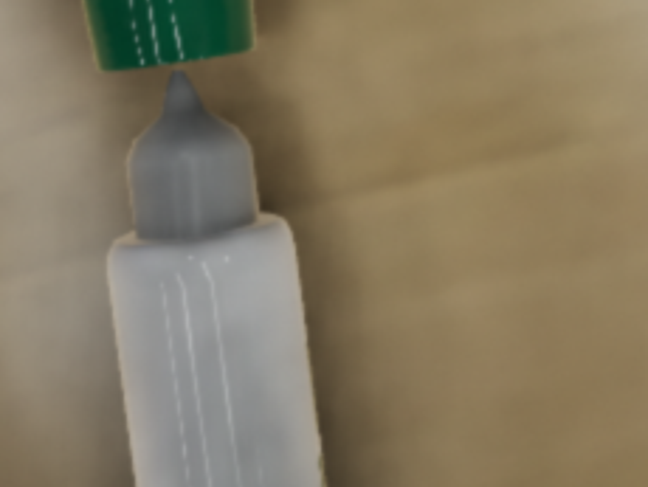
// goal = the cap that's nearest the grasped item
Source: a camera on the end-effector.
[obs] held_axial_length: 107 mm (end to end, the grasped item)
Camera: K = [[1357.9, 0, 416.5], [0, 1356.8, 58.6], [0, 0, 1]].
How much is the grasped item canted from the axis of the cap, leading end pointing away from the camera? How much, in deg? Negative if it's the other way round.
+1

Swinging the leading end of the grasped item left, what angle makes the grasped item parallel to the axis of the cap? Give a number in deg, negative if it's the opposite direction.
+1

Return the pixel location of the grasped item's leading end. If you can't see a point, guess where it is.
(177, 70)

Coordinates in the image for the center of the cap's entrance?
(177, 60)

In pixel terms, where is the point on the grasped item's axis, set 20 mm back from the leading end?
(204, 279)

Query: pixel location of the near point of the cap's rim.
(178, 62)

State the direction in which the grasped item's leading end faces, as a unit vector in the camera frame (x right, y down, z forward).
[-0.12, -0.99, -0.04]

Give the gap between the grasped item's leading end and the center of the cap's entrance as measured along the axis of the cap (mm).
1

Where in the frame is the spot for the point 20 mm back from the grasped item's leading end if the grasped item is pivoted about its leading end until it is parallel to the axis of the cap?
(208, 278)

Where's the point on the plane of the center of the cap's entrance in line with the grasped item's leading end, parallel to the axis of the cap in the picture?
(176, 61)

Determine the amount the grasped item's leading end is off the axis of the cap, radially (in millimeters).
2
